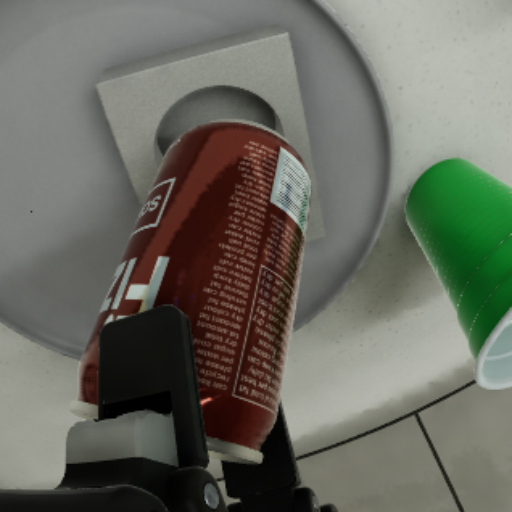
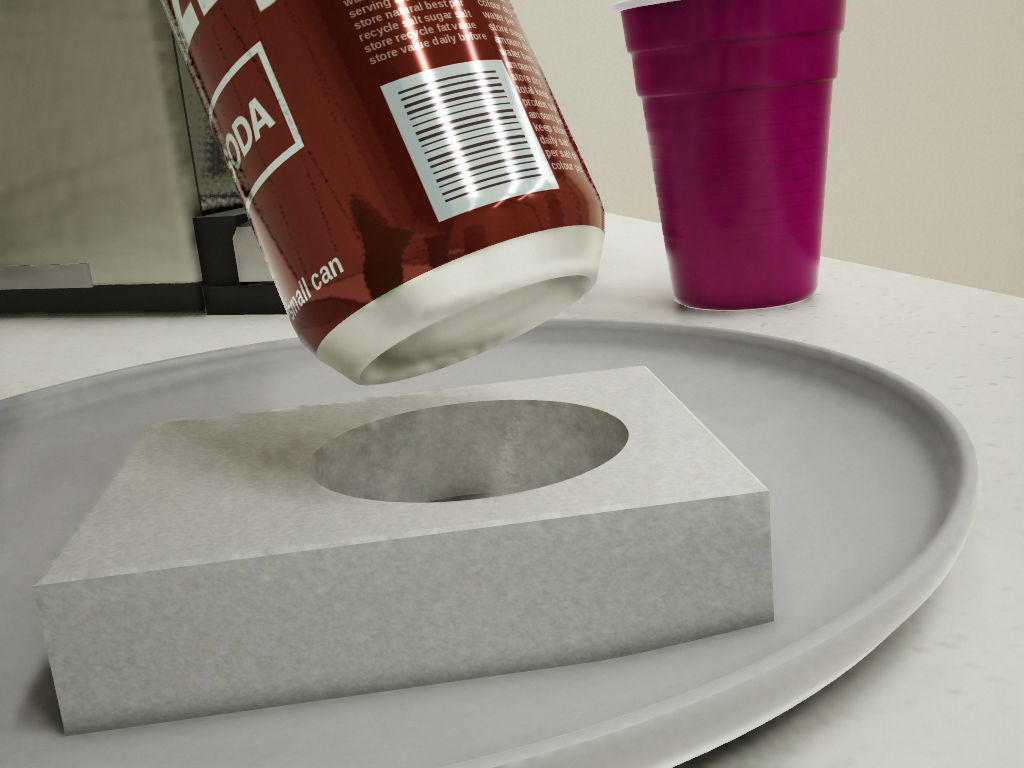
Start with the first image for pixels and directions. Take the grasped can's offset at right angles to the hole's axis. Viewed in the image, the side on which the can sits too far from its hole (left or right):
Right
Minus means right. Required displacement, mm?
7.4 mm
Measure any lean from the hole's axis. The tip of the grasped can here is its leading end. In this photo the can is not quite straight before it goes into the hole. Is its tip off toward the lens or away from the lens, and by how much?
Toward the lens, 18°
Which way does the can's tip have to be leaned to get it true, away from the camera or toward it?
Away
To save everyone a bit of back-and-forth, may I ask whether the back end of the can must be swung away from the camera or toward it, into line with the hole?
Toward
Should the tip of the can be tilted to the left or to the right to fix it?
The tip should be tilted to the left.
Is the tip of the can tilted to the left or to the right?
The tip is tilted to the right.
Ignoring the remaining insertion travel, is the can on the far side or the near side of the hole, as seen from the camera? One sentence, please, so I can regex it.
It is on the near side.
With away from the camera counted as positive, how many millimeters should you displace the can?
3.2 mm
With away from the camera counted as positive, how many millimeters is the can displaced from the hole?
-3.2 mm
